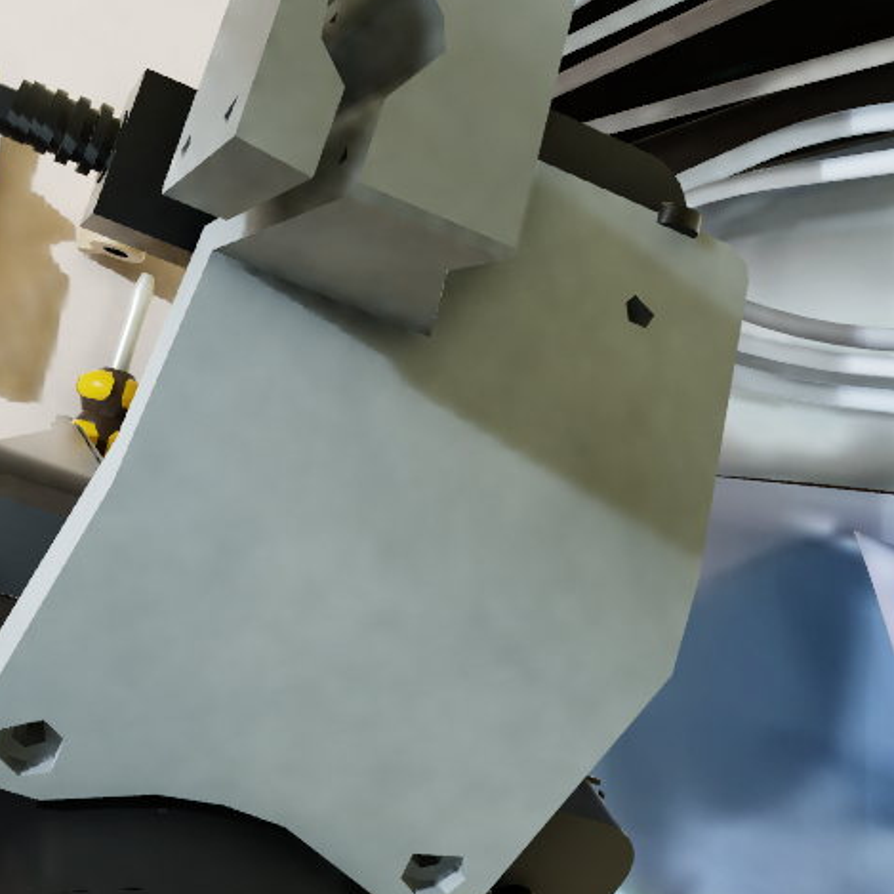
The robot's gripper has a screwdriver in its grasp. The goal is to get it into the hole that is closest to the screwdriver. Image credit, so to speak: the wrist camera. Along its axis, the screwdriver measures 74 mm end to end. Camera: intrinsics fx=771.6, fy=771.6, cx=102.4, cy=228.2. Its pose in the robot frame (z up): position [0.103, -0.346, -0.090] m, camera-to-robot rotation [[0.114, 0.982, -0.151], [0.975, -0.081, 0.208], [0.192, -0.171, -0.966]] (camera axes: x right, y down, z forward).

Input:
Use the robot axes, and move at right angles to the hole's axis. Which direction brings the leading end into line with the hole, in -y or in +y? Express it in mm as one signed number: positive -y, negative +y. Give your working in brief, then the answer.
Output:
Move right ≈ -9.3 mm, along [0.44, 0.88, 0.17]
Move away from the camera ≈ -1.5 mm, along [0.08, 0.15, -0.98]
y: -9.3 × 0.88 + -1.5 × 0.15 = -8.4 mm
Final answer: 8.4
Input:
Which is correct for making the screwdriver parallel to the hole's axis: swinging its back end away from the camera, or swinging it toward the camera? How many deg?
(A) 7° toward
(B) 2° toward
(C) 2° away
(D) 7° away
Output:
D
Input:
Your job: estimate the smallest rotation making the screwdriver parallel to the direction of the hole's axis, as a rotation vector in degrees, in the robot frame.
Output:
[3, 6, -1]
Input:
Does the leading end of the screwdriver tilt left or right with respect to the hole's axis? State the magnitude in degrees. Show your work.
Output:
Leading end at (147, 275)
30 mm back along its center line: (112, 394)
If it were straight, that would be at (106, 394)
The difference has a component of 4.7 px right
At about 4.3 px/mm, that's 4.7 / 4.3 = 1.1 mm
Its back end leans asin(1.1 / 30) = 2° that way, so its leading end points left
Final answer: Left, 2°
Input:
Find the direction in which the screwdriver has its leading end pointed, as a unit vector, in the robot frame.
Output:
[-0.90, 0.43, -0.12]
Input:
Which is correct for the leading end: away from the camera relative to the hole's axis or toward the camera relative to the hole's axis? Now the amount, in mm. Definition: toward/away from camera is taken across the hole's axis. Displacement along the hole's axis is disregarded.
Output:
Hard to tell from this view: probably between 6.0 mm toward and 4.0 mm away. A closer look or another angle would help.
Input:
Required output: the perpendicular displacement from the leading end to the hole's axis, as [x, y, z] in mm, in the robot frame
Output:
[-4.2, -8.4, -0.1]
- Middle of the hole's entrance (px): (115, 252)
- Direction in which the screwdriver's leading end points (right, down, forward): [0.29, -0.89, 0.34]
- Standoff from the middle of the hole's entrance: 2.6 mm
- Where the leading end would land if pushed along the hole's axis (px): (151, 266)
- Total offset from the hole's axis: 9.4 mm
